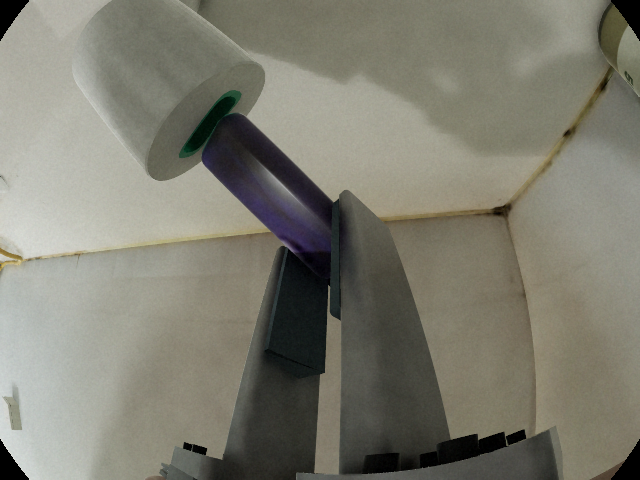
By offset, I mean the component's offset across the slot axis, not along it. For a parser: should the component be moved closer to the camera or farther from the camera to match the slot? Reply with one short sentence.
It should be moved closer to the camera.

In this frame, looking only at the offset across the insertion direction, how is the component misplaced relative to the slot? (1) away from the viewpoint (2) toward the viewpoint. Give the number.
1

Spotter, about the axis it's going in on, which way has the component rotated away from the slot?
Counterclockwise

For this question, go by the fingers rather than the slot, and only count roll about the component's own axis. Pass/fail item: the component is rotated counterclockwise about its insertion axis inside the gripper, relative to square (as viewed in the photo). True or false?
True

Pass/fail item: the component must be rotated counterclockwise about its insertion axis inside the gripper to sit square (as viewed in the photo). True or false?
False
